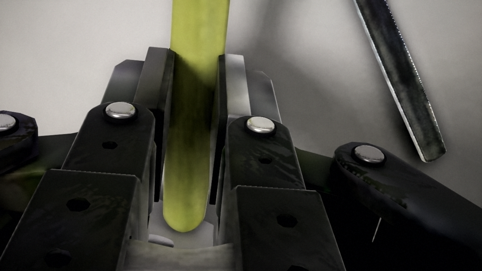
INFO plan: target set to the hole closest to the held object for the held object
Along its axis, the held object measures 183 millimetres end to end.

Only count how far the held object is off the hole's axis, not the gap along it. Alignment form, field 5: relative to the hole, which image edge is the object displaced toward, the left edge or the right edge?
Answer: Right edge

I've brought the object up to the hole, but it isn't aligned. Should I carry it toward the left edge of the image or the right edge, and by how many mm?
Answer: The left edge, 10.2 mm

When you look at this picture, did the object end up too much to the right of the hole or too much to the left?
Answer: right

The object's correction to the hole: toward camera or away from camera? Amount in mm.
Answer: Toward camera, 7.9 mm.

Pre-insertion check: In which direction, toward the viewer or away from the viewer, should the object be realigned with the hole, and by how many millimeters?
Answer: Toward the viewer, 7.9 mm

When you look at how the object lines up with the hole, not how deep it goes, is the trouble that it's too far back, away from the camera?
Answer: Yes
